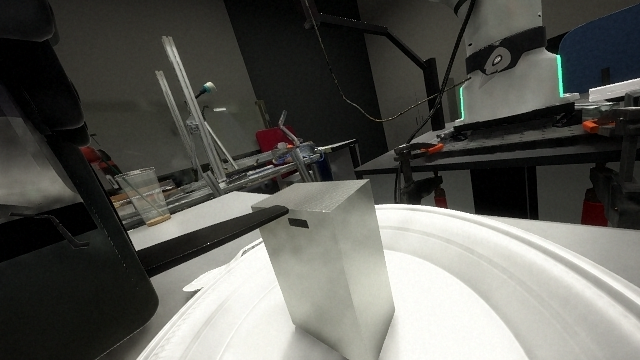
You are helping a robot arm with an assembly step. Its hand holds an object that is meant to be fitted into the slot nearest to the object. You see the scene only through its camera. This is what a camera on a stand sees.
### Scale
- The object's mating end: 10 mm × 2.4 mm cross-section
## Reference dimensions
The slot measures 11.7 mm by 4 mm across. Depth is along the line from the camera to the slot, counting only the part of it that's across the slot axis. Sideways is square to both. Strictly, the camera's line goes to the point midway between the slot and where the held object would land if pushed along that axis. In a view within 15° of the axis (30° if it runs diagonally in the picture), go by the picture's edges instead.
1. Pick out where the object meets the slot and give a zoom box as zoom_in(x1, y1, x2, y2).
zoom_in(200, 140, 310, 250)
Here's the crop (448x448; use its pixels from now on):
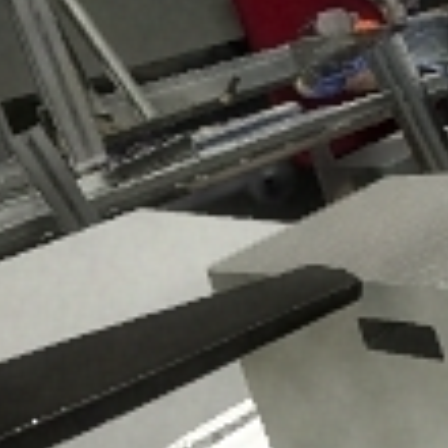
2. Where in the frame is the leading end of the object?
(345, 276)
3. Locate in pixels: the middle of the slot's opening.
(398, 337)
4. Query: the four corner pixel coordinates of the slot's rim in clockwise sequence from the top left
(355, 316), (434, 325), (444, 361), (366, 349)
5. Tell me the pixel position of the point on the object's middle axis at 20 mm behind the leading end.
(157, 351)
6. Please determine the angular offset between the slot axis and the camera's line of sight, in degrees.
55
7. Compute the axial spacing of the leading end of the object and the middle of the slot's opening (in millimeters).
2.4
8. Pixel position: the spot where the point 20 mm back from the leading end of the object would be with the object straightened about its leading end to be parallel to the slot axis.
(168, 384)
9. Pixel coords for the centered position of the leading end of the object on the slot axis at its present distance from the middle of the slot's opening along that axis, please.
(382, 349)
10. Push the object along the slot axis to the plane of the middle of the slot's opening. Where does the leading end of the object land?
(361, 266)
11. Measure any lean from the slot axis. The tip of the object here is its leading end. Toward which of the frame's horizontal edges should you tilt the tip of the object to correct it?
Toward the top edge
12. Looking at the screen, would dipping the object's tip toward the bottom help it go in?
No
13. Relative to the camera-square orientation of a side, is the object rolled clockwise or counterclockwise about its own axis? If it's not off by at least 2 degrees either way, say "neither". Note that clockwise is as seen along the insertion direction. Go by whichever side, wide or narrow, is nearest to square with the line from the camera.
Clockwise
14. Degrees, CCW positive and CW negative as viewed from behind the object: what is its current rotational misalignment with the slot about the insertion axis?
-10°
